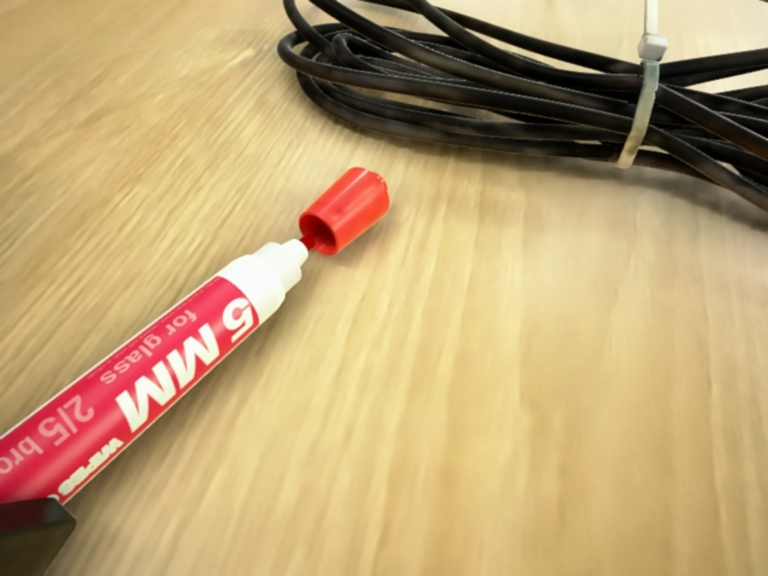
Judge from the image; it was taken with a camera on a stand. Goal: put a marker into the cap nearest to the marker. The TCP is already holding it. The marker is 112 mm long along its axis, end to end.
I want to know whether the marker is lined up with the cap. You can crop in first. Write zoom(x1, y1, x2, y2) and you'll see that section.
zoom(170, 180, 330, 340)
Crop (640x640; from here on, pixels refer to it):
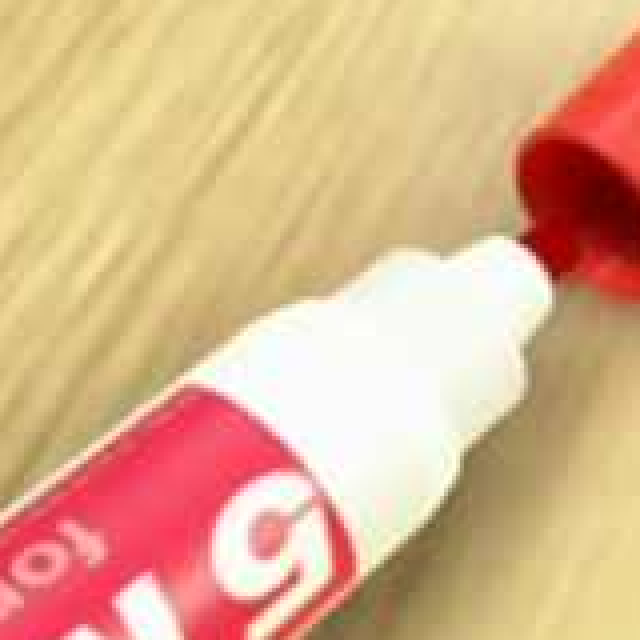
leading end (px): (570, 216)
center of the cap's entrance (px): (591, 218)
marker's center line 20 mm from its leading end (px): (370, 381)
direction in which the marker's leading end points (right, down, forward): [0.57, -0.59, 0.57]
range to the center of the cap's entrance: 15.6 cm
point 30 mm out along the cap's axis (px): (287, 474)
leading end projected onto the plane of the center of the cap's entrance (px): (593, 197)
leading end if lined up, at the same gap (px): (568, 237)
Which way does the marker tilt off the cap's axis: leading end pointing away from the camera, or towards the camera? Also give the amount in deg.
0.8° away
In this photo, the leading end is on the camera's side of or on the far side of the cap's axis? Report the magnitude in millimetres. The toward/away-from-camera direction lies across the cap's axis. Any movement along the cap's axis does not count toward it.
2.0 mm to the camera's side
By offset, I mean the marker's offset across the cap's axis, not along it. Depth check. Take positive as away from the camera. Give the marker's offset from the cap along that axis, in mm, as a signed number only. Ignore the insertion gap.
-2.0
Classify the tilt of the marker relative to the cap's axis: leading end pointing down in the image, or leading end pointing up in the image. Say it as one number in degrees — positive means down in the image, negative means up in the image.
0.3
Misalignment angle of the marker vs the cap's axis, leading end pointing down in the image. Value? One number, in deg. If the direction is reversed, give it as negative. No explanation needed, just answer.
0.3
